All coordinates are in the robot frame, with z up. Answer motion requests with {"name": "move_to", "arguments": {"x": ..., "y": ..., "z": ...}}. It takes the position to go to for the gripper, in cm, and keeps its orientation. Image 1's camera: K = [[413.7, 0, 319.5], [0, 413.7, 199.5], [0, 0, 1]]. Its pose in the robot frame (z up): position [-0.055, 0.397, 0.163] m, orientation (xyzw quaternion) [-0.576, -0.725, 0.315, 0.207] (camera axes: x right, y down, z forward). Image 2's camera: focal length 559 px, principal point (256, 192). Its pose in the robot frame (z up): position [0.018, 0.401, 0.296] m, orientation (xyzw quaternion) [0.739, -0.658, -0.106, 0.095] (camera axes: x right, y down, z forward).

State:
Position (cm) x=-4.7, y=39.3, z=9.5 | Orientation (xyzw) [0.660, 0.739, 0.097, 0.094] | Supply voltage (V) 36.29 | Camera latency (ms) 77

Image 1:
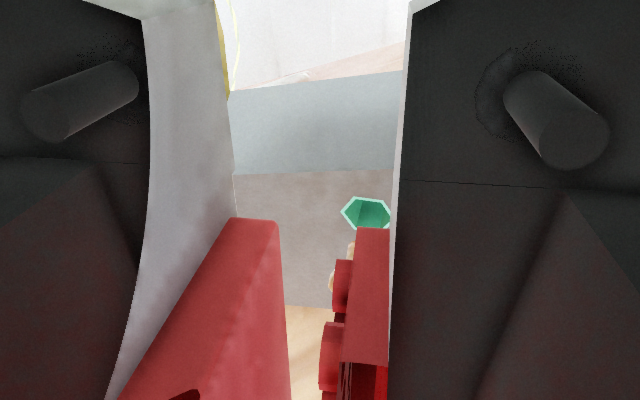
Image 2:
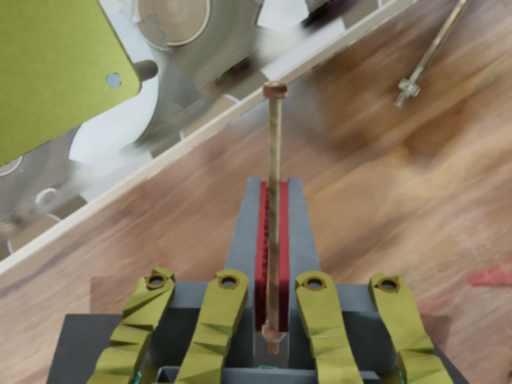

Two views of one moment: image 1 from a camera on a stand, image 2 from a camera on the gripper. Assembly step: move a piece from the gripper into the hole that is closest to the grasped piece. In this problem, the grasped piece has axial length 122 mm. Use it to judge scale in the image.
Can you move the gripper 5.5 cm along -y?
{"name": "move_to", "arguments": {"x": -4.7, "y": 33.8, "z": 9.5}}
